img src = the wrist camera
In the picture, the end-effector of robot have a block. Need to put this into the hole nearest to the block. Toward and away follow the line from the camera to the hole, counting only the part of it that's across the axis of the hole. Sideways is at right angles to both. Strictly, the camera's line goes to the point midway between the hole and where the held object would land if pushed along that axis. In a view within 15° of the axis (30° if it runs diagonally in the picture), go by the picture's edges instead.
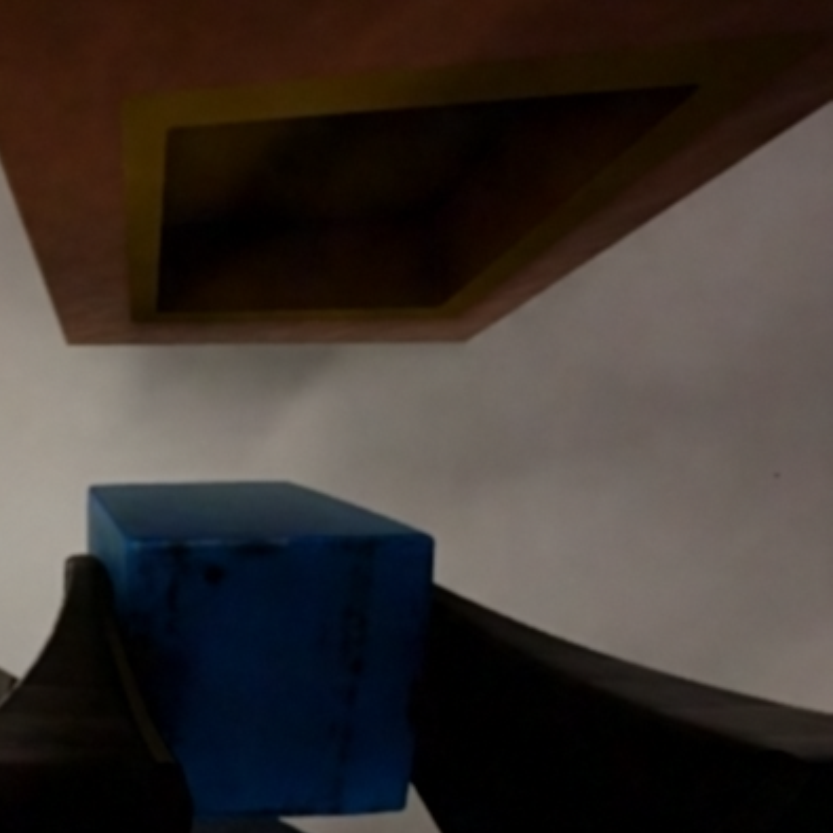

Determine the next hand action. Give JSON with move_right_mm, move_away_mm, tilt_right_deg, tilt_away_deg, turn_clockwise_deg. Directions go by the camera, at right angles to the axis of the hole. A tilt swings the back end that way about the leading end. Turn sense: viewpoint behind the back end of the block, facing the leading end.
{"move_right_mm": 16.6, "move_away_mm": -25.5, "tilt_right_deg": 2, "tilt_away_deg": -17, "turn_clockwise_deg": -13}
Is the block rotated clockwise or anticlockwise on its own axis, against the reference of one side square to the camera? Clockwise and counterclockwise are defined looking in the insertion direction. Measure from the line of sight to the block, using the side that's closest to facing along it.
clockwise
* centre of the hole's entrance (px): [334, 238]
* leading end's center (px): [226, 502]
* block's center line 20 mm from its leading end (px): [222, 598]
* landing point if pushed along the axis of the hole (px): [231, 313]
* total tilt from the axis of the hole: 17.2 degrees
